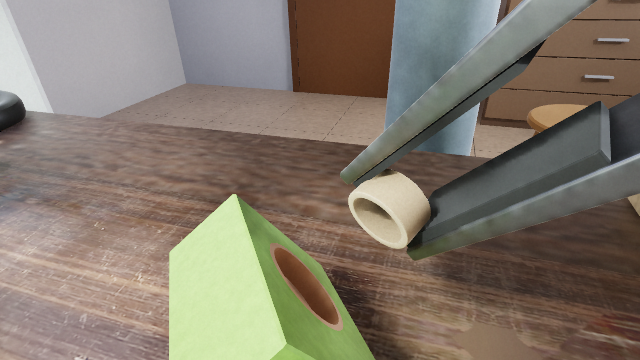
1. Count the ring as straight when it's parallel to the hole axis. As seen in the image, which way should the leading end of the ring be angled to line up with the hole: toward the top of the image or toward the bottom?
top
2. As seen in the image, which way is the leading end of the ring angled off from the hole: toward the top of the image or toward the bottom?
bottom
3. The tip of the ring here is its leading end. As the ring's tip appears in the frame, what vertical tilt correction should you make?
Tip tilted up
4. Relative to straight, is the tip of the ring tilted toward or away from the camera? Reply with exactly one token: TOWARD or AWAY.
TOWARD
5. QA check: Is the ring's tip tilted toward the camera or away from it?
The tip is tilted 25° toward the camera.
